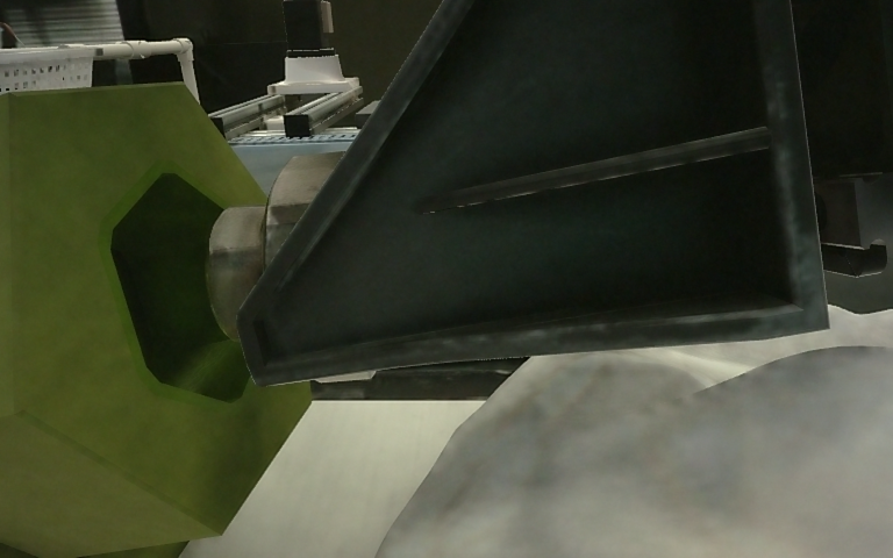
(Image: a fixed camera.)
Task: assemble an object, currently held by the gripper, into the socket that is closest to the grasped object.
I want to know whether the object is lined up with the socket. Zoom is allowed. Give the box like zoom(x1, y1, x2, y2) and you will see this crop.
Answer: zoom(0, 0, 450, 450)
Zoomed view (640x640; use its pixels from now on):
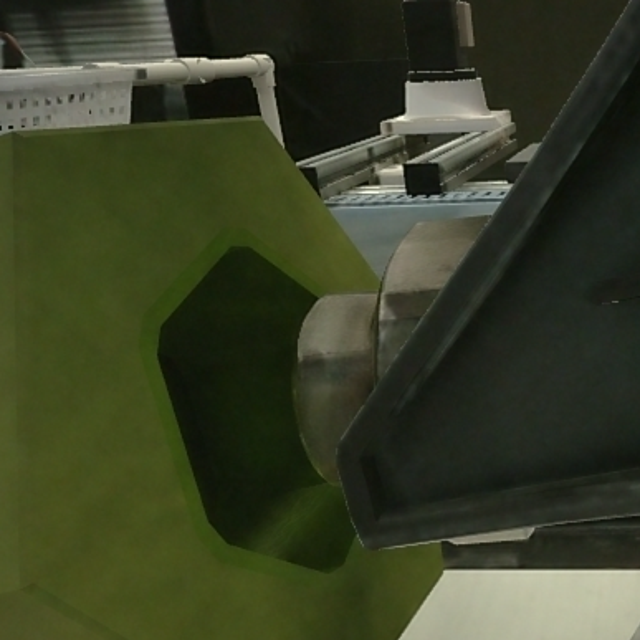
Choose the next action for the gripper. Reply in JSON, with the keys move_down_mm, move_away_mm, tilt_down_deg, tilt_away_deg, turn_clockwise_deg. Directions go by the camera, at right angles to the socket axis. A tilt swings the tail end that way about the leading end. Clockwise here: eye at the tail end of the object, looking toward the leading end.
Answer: {"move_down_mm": 0.5, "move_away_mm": -3.8, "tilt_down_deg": -9, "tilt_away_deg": -8, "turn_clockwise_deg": 0}
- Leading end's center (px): (332, 395)
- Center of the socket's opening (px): (289, 410)
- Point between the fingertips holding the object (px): (410, 391)
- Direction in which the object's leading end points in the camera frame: [-0.99, 0.09, 0.08]
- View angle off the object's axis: 67 deg
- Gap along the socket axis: 4.6 mm
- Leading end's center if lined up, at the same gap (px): (318, 403)
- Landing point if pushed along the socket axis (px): (303, 402)
